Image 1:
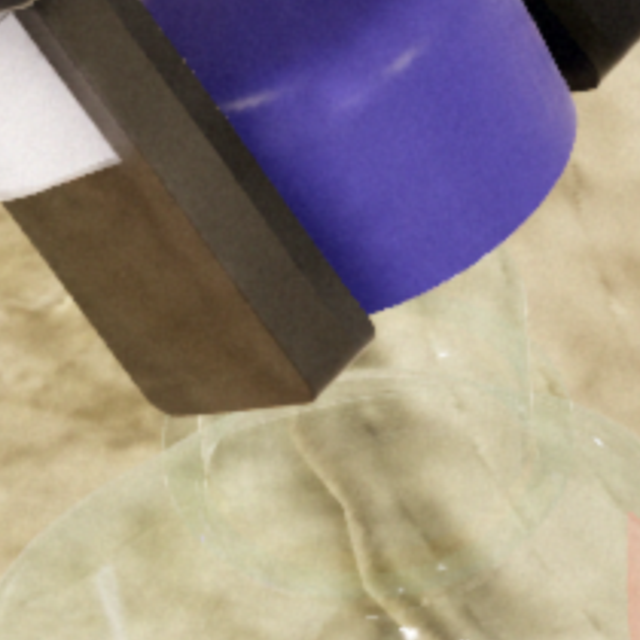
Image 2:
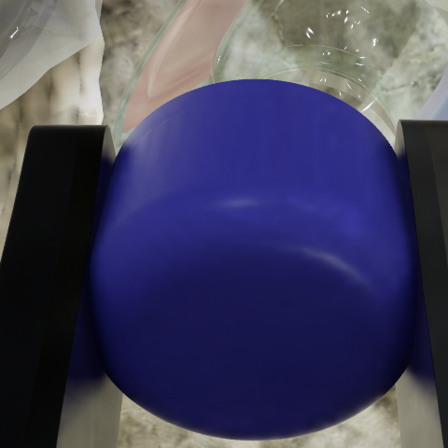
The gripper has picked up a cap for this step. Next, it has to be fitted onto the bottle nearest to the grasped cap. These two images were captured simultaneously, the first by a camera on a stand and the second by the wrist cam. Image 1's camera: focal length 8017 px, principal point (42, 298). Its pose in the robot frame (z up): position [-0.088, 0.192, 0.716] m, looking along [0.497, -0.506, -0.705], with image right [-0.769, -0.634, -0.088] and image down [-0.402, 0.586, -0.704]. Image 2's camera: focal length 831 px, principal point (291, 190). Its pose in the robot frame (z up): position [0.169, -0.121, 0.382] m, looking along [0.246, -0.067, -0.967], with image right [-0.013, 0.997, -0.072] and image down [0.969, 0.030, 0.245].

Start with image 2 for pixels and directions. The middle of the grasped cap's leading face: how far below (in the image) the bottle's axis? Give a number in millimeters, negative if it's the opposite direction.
-0.5
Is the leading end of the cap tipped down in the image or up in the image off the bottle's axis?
Up
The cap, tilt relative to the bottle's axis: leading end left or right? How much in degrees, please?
5° left
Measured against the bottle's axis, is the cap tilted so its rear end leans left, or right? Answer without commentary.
Right
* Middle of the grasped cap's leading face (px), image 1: (385, 193)
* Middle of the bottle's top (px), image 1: (357, 309)
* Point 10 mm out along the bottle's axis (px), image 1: (349, 214)
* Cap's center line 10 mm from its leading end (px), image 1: (331, 90)
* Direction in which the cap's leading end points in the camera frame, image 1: [0.42, 0.75, 0.51]
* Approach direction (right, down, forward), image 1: [0.09, 0.70, 0.71]
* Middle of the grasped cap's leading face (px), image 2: (258, 208)
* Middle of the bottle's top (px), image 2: (299, 191)
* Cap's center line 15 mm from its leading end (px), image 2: (255, 309)
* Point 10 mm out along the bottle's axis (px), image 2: (293, 215)
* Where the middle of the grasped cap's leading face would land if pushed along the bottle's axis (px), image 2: (267, 187)
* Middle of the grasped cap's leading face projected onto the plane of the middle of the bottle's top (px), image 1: (392, 282)
